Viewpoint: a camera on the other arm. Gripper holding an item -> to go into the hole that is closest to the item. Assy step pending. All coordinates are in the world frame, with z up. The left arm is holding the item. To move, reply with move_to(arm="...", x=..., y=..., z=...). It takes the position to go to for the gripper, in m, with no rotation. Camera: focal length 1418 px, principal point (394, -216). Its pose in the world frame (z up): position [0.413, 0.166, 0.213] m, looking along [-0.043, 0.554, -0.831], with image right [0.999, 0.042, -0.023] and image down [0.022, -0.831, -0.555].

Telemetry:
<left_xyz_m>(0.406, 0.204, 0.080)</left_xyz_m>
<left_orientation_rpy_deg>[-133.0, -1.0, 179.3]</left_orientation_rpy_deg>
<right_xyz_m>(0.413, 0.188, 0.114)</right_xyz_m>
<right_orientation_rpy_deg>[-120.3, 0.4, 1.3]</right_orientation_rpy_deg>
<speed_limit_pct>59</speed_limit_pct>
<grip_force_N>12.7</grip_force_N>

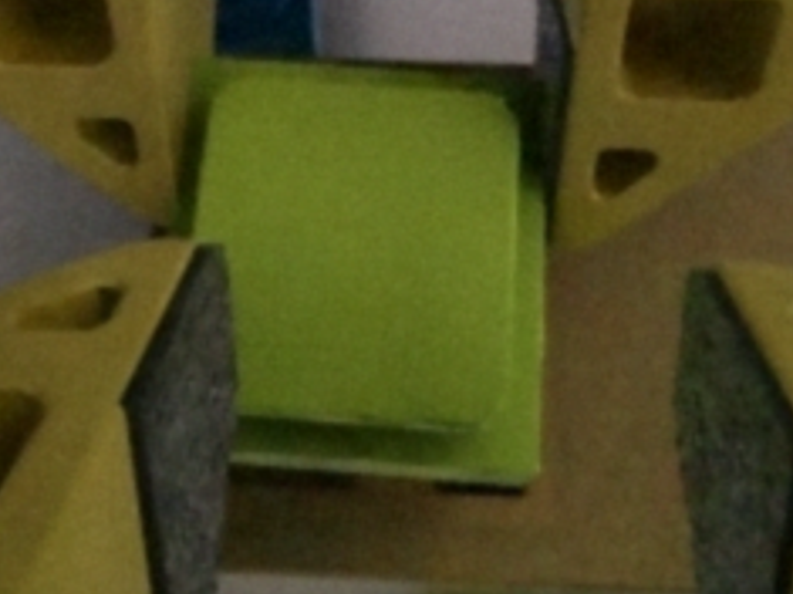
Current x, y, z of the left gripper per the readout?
(0.406, 0.204, 0.080)

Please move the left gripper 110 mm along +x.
move_to(arm="left", x=0.516, y=0.204, z=0.080)
